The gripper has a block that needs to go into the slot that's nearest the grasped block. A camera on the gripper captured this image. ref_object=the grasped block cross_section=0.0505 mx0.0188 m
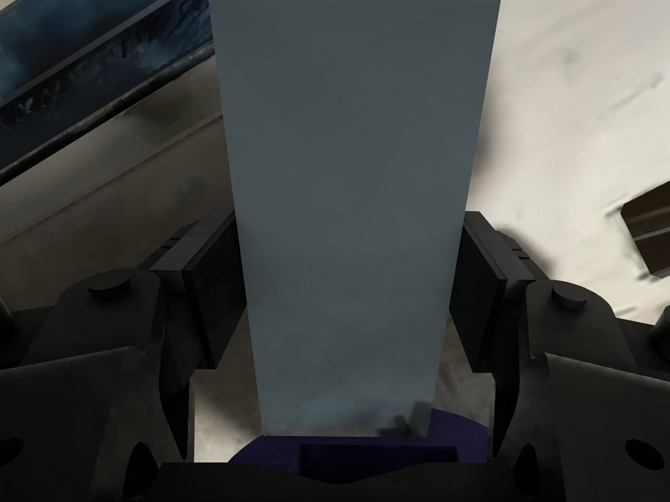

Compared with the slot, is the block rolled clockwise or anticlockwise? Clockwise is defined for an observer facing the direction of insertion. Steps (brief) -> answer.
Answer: Across its leading end, its midline runs from (270, 412) to (422, 414)
Matched to the slot, that would run from (273, 404) to (423, 422)
So it's rolled about 8° anticlockwise
Answer: anticlockwise
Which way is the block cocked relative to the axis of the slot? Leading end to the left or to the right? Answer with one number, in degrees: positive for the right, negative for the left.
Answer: -4
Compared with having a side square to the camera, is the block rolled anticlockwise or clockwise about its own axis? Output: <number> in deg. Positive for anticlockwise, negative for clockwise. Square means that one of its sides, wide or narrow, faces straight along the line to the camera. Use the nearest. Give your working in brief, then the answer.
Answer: Across its leading end, its midline runs from (270, 412) to (422, 414)
Square to the camera, that would run from (270, 413) to (422, 413)
So it's rolled about 1° clockwise
Answer: -1
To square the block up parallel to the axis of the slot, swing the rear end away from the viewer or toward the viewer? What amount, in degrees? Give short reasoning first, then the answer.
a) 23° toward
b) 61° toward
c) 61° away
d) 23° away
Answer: If it were straight, the block would be seen about 67° from end-on
It's seen about 44° from end-on
Its rear end leans 67 - 44 = 23° toward the viewer, so its leading end points away from the viewer
Answer: d
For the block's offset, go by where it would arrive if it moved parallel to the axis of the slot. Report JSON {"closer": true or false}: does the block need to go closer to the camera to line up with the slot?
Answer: {"closer": true}
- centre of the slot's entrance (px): (373, 463)
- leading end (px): (347, 413)
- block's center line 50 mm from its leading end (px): (350, 277)
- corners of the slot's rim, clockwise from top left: (300, 444), (456, 446), (466, 489), (277, 484)
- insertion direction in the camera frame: [0.04, 1.00, 0.07]
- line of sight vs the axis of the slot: 59°
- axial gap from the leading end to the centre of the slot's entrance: 14.4 mm
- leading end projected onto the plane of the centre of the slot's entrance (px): (349, 454)
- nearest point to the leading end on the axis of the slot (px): (371, 420)
